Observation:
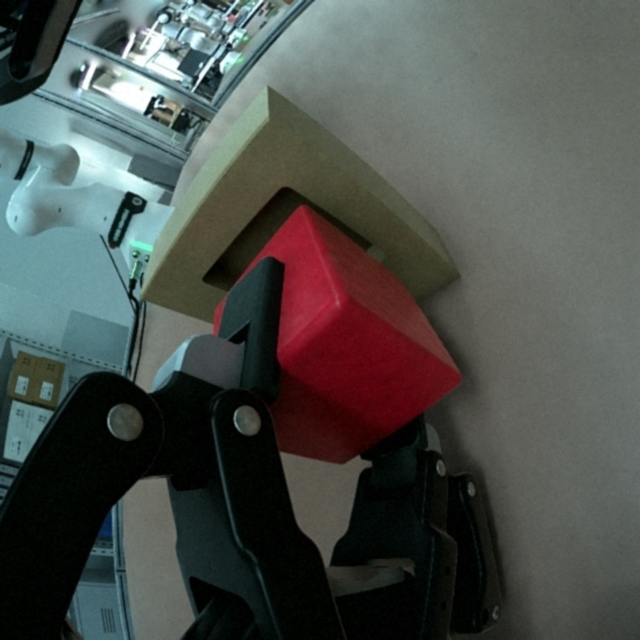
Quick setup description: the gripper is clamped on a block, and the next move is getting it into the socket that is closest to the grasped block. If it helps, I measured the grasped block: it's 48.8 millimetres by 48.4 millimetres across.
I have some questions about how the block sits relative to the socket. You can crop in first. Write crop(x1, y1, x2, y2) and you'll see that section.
crop(90, 90, 480, 480)
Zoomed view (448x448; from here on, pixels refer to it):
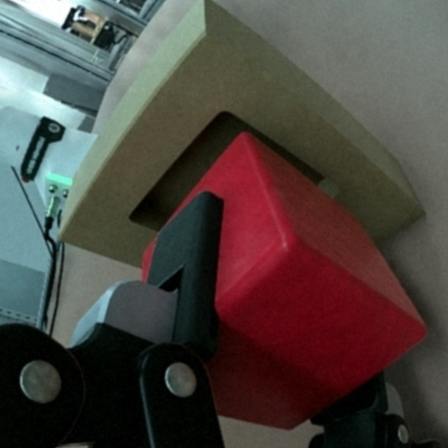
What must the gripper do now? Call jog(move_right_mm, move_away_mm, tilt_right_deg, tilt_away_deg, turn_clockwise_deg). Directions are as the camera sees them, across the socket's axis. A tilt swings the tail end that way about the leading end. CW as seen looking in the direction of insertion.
jog(-4.1, -1.0, -4, 16, -1)
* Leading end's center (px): (252, 234)
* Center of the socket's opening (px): (234, 203)
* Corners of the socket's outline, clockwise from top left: (223, 107), (343, 190), (242, 265), (126, 219)
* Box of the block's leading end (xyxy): [142, 127, 357, 310]
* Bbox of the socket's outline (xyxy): [126, 107, 343, 265]
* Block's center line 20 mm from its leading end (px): (264, 277)
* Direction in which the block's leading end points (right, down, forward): [-0.19, -0.63, 0.75]
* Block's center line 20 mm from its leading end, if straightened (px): (261, 290)
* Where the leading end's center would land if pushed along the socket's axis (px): (247, 203)
